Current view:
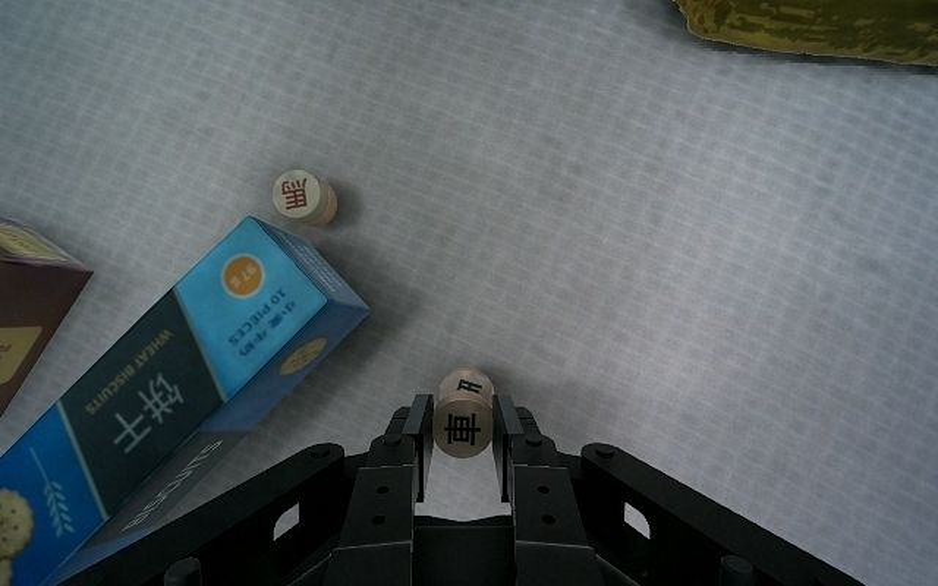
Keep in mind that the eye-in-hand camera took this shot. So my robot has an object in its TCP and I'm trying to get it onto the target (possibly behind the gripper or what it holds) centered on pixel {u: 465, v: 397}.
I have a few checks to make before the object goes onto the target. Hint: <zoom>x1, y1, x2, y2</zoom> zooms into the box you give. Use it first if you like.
<zoom>400, 330, 550, 480</zoom>
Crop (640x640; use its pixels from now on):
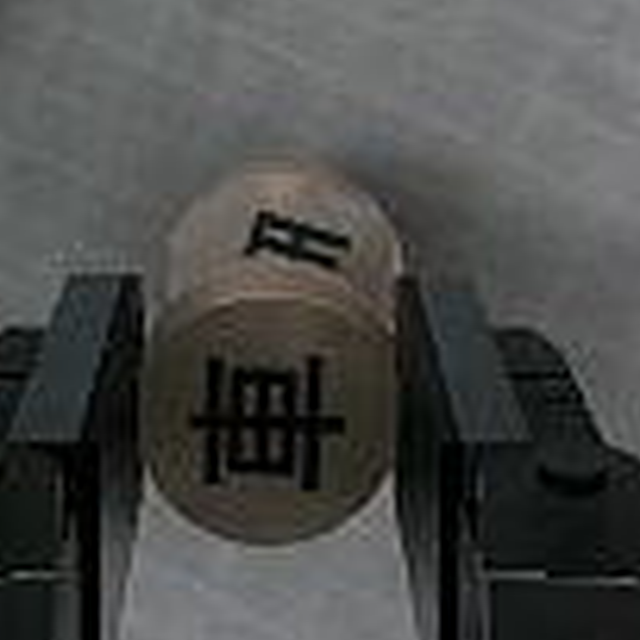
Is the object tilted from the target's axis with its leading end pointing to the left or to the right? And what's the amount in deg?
4° left
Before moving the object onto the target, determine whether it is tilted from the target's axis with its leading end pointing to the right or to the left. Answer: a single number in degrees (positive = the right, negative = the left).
-4
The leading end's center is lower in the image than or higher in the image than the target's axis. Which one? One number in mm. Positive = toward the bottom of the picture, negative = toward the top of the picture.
5.6
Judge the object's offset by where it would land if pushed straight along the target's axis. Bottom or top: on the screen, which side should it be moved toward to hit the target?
top
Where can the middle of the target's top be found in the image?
[280, 286]
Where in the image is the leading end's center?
[269, 375]
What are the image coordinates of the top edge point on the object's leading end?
[269, 252]
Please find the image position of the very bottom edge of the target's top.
[280, 404]
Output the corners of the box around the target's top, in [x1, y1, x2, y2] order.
[164, 170, 397, 402]
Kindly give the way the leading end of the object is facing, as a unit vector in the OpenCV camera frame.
[-0.01, -0.09, 1.00]
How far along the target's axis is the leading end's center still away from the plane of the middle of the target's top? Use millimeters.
Can't tell exactly when looking along the axis: about 0 to 18 mm. A look from the side would settle it.
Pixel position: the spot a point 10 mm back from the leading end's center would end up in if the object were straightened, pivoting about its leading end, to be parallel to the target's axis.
[261, 403]
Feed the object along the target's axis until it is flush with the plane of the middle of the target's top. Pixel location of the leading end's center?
[278, 340]
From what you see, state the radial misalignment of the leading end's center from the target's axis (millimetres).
5.6
